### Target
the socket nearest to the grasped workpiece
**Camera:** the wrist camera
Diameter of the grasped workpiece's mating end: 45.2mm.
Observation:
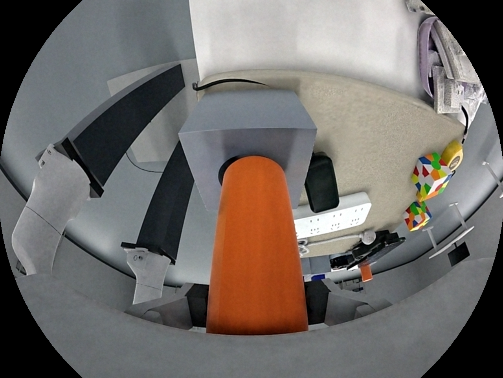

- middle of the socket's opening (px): (249, 178)
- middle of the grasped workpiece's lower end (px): (254, 180)
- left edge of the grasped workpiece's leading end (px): (223, 181)
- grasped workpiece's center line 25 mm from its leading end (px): (255, 207)
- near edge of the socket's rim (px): (249, 153)
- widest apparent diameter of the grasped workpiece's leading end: 62 px
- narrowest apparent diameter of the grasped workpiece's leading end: 45 px
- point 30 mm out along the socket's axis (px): (249, 210)
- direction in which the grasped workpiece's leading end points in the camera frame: [0.00, -0.71, 0.70]
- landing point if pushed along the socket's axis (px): (254, 174)
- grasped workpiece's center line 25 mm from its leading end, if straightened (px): (255, 209)
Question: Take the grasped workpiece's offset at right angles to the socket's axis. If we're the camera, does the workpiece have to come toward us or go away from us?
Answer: away from us
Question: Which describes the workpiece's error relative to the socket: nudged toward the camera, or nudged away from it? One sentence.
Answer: It's nudged toward the camera.
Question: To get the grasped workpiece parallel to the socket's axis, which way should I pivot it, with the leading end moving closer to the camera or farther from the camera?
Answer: closer
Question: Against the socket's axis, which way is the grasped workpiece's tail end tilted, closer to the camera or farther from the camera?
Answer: closer
